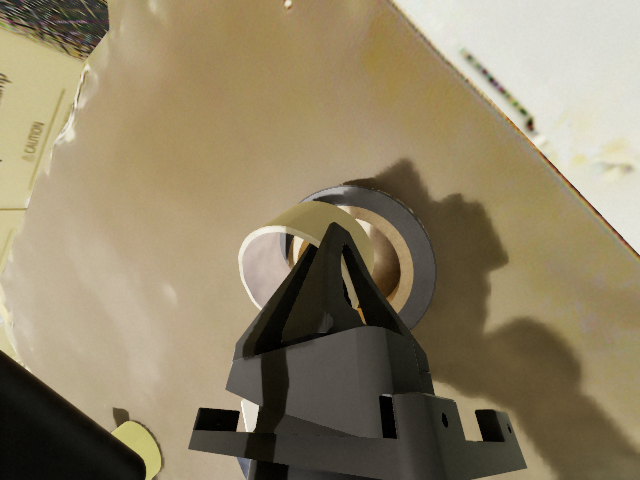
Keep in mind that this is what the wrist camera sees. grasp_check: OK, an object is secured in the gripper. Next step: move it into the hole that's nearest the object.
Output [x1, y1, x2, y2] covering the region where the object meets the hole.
[210, 120, 470, 380]
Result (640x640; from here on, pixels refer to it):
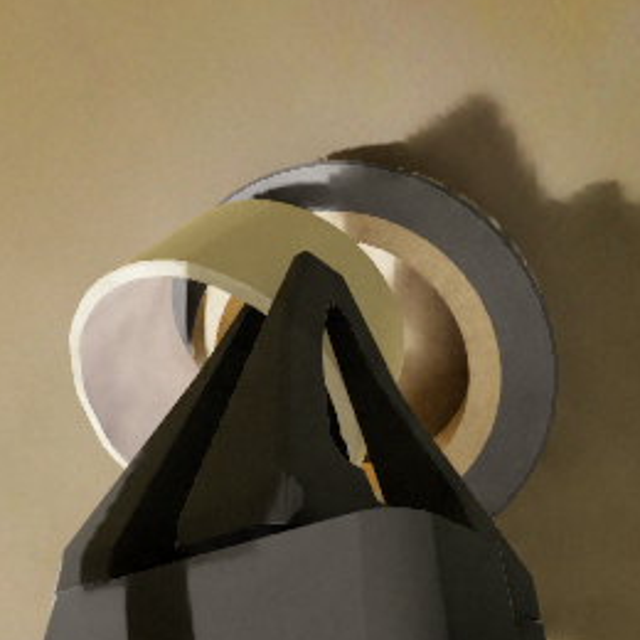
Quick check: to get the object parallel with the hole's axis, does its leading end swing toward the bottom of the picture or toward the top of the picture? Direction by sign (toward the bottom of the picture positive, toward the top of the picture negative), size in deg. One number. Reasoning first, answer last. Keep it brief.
Leading end at (273, 325)
10 mm back along its center line: (260, 341)
If it were straight, that would be at (262, 332)
The difference has a component of 9.3 px toward the bottom of the picture
At about 3.18 px/mm, that's 9.3 / 3.18 = 2.9 mm
Its tail end leans asin(2.9 / 10) = 17° that way, so its leading end points toward the top of the picture
So: 17
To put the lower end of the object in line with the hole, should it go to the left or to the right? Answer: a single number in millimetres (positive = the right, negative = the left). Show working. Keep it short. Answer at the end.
Leading end at (273, 325), hole at (332, 370)
Gap along the axis ≈ 14.2 mm
Pushed straight in, it lands at (288, 317)
Its miss has a component of 45.2 px to the left
Scale that way ≈ 2.84 px/mm
Offset = 45.2 / 2.84 = 15.9 mm
So: 15.9
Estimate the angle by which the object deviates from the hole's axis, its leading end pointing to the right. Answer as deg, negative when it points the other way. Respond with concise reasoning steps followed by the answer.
Leading end at (273, 325)
10 mm back along its center line: (260, 341)
If it were straight, that would be at (262, 332)
The difference has a component of 2.8 px to the left
At about 3.07 px/mm, that's 2.8 / 3.07 = 0.9 mm
Its tail end leans asin(0.9 / 10) = 5° that way, so its leading end points to the right
So: 5
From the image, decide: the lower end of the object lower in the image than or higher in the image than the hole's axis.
Higher
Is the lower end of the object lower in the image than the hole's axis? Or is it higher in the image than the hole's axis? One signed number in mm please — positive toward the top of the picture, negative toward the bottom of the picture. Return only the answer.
17.1
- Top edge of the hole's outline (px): (334, 239)
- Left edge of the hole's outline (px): (214, 358)
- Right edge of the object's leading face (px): (405, 343)
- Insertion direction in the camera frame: [0.34, -0.16, 0.93]
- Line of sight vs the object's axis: 39 degrees
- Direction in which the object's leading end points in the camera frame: [0.41, -0.43, 0.80]
